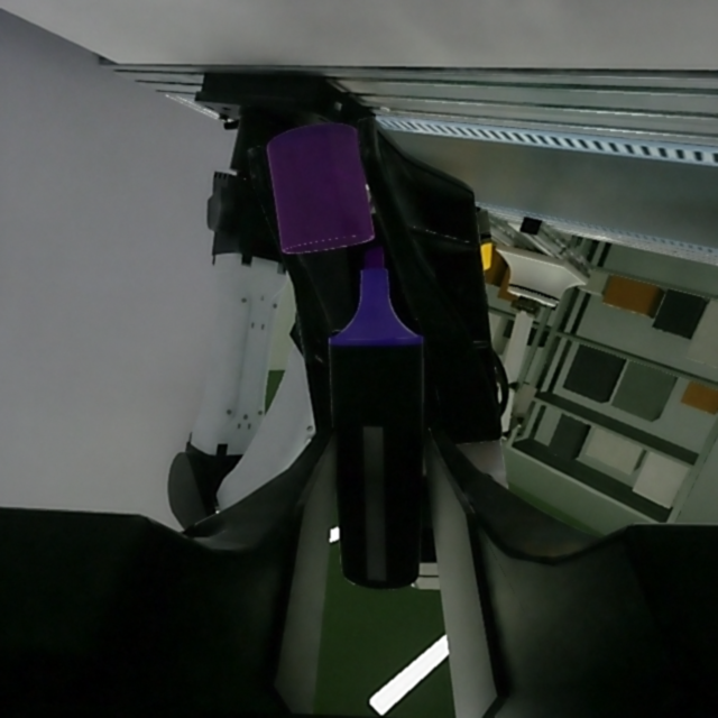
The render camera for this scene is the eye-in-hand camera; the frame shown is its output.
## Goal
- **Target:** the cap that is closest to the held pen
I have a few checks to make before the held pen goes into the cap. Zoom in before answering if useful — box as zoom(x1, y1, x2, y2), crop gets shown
zoom(240, 80, 560, 400)
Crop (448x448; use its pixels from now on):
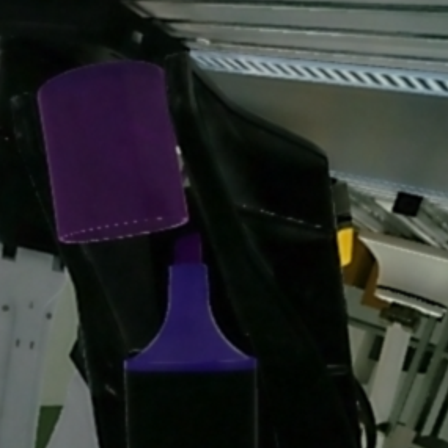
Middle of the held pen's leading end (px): (188, 232)
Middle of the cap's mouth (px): (123, 230)
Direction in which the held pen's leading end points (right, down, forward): [-0.02, -0.99, -0.12]
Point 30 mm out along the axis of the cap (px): (145, 374)
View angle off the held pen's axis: 84°
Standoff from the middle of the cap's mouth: 0.25 cm
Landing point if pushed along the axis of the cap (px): (186, 220)
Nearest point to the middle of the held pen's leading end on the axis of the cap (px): (125, 242)

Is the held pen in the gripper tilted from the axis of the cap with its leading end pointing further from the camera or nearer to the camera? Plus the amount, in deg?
Nearer, 3°

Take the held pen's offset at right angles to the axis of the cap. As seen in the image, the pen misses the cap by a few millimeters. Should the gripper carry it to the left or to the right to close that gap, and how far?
To the left, 13.0 mm

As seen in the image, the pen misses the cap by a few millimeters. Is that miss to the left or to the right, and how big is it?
To the right, 13.0 mm

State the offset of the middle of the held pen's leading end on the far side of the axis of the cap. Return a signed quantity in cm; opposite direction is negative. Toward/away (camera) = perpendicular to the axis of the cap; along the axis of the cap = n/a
-0.09

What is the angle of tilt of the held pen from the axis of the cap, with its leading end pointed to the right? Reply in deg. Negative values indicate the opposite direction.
7

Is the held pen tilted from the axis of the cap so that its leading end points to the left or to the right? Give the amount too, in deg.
Right, 7°
